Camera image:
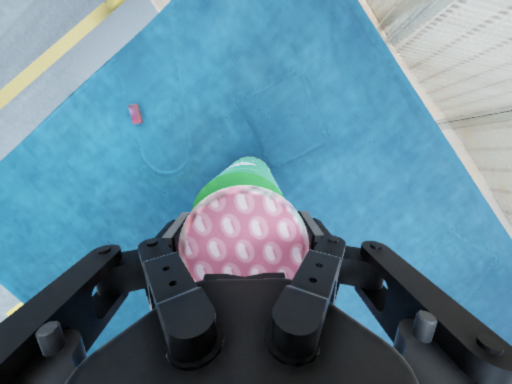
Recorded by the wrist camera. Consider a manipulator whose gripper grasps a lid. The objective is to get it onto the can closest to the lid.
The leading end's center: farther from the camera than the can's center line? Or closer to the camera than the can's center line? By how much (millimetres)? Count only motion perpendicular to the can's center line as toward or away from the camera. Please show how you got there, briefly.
Leading end at [244, 247], can at [240, 221]
Gap along the axis ≈ 32.2 mm
Pushed straight on, it lands at [246, 228]
Its miss has a component of 6.6 px farther from the camera
Scale that way ≈ 1.39 px/mm
Offset = 6.6 / 1.39 = 4.7 mm
=> Farther, 4.7 mm

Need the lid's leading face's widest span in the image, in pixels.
127 px

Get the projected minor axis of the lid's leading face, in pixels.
120 px

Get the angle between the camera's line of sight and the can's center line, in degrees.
17 degrees
